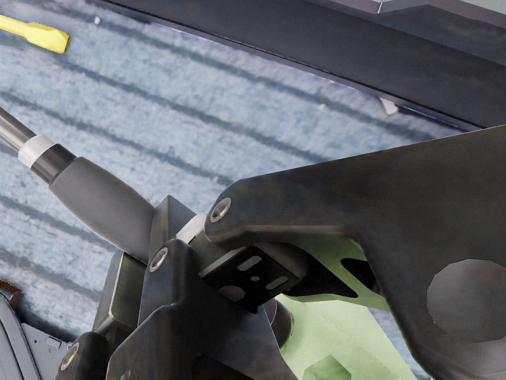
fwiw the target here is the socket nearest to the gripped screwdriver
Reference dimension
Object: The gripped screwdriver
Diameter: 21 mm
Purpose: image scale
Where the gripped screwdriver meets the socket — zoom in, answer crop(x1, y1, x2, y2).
crop(220, 260, 340, 380)
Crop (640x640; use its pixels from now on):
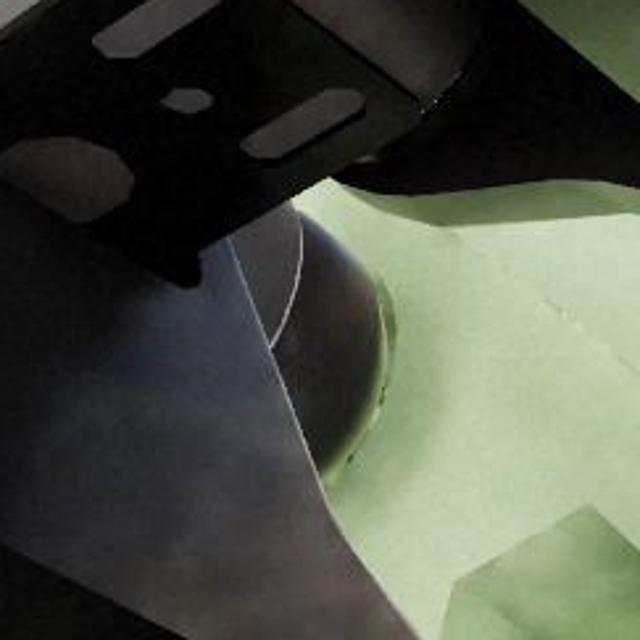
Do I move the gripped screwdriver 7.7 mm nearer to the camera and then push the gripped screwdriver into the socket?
No. That move goes the wrong way. Swing the gripped screwdriver's rear end 3° nearer to the camera, pivoting on its leading end. Shift the gripped screwdriver 7.7 mm further from the camera. Then slide it straight in.
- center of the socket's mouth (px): (288, 385)
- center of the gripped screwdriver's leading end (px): (322, 408)
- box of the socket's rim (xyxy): [187, 255, 397, 530]
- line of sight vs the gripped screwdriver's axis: 55°
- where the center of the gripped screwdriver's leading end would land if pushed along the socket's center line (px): (340, 422)
